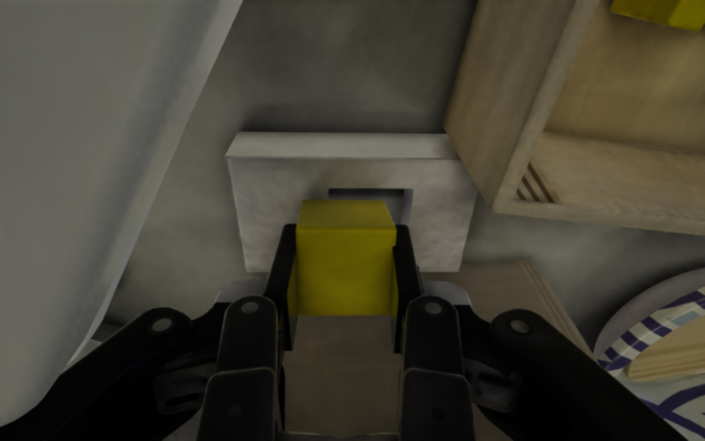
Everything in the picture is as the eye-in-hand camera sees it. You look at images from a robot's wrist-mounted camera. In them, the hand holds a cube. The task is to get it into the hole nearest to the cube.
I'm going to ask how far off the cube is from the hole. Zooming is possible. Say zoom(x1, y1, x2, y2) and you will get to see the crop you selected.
zoom(240, 120, 480, 360)
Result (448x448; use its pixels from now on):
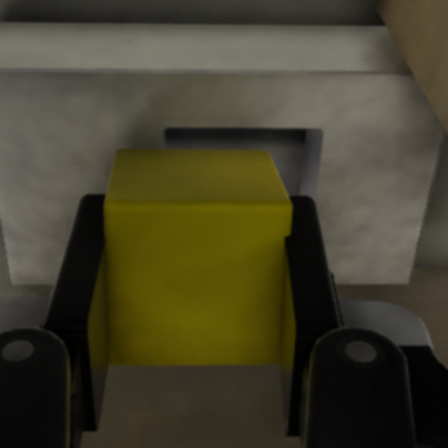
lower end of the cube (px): [191, 219]
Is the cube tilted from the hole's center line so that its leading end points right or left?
left
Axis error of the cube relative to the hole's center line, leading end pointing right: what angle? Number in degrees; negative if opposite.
-2
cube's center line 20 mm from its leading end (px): [195, 262]
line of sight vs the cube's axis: 22°
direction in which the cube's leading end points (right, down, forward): [-0.06, -0.34, 0.94]
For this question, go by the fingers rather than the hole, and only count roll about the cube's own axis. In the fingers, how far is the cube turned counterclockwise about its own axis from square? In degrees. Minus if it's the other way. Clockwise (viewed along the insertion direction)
-1
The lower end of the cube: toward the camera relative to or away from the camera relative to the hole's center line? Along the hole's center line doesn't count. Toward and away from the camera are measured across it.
away
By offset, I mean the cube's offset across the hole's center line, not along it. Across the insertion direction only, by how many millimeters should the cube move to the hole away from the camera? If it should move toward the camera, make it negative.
-1.2 mm
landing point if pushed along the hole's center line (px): [191, 202]
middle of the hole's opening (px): [240, 194]
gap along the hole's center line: 0.0060 m
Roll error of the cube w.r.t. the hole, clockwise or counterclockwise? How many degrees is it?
1° clockwise
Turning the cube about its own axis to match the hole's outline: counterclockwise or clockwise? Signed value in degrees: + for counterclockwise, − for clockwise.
1
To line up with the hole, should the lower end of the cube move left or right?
right
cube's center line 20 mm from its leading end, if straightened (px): [192, 285]
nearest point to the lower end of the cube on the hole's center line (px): [242, 211]
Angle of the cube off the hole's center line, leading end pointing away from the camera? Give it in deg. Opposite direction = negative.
14
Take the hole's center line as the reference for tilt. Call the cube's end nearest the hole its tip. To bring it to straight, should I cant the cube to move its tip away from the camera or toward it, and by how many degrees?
Tip toward the camera, 14°
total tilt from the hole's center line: 15°
